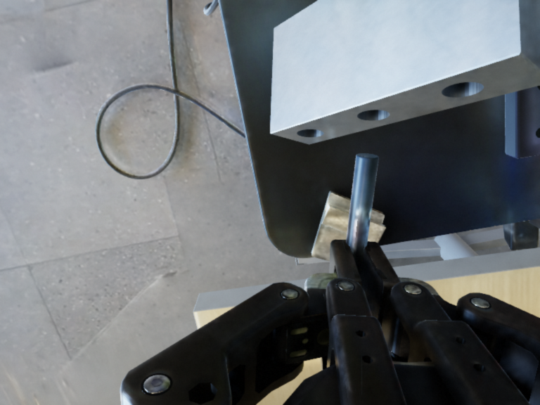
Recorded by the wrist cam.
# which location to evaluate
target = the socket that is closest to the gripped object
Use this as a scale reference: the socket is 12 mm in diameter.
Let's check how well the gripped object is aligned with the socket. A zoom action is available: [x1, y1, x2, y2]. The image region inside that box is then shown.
[270, 80, 430, 240]
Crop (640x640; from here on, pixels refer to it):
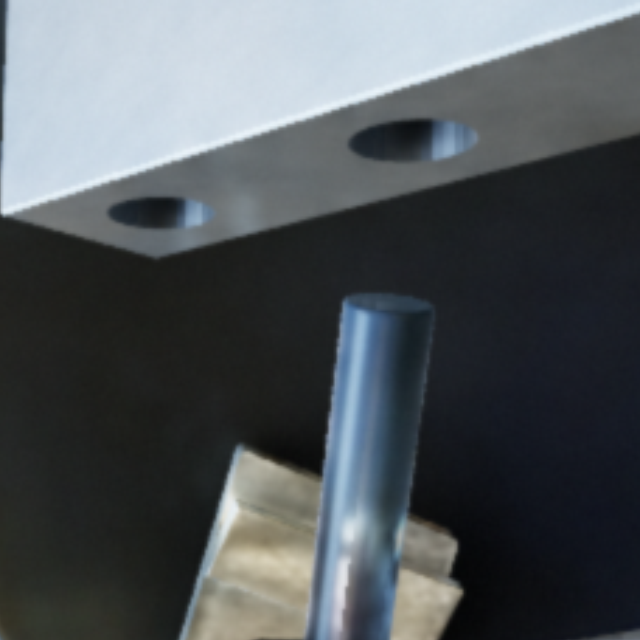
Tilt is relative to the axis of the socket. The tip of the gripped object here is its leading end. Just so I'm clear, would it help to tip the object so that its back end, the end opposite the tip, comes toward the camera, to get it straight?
Yes
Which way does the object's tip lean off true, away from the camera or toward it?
Toward
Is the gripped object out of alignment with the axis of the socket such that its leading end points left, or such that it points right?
Right
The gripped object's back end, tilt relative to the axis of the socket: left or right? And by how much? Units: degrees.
Left, 6.7°
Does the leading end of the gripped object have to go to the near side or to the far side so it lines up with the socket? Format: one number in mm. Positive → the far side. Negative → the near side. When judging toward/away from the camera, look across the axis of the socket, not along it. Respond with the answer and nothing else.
2
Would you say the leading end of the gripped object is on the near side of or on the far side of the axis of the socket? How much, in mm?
Near side, 2 mm
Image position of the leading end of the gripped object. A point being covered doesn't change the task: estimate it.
(389, 302)
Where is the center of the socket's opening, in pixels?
(412, 141)
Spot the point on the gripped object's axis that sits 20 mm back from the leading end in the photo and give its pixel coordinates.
(364, 503)
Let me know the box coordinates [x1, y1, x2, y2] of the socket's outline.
[348, 119, 477, 162]
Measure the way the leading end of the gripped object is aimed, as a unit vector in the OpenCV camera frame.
[0.04, -0.94, -0.34]
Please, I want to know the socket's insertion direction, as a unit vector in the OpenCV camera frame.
[0.04, -0.99, 0.12]
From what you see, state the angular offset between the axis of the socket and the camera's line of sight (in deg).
70.8°
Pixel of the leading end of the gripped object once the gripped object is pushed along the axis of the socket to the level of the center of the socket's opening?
(390, 136)
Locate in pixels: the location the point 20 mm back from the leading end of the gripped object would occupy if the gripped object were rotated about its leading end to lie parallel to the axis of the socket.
(387, 515)
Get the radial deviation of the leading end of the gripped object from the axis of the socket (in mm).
3 mm
